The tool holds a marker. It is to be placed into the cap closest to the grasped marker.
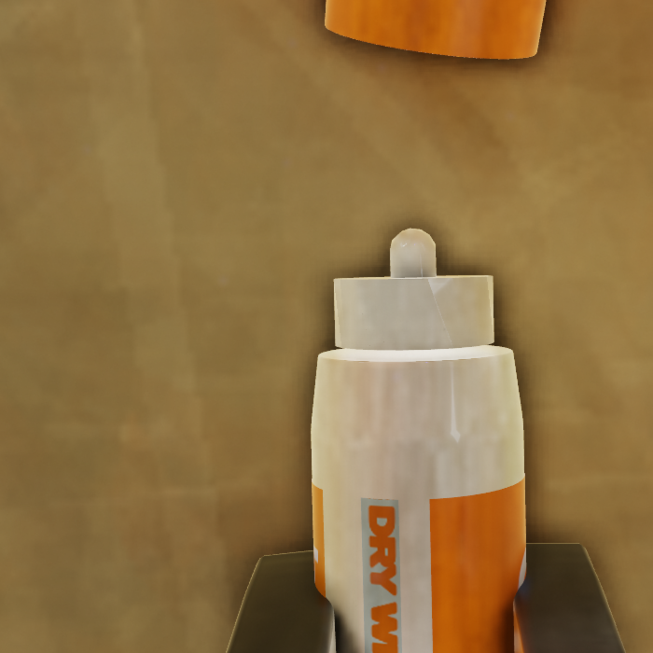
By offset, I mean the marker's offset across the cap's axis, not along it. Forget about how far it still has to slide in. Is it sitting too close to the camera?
No
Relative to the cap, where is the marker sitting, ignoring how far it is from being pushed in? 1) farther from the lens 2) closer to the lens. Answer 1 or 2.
1
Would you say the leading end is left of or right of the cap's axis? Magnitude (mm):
0.3 mm right
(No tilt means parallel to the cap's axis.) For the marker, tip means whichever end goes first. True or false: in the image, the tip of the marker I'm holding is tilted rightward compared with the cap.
False
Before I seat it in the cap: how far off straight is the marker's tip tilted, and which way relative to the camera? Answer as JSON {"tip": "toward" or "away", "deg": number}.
{"tip": "away", "deg": 18.7}
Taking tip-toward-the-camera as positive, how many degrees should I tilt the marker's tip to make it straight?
18.7 degrees
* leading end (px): [412, 228]
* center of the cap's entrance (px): [431, 37]
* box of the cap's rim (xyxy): [335, 21, 527, 56]
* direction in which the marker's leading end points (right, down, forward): [-0.02, -1.00, -0.06]
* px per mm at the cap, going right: 13.8
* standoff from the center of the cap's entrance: 15.2 mm
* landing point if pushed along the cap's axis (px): [436, 34]
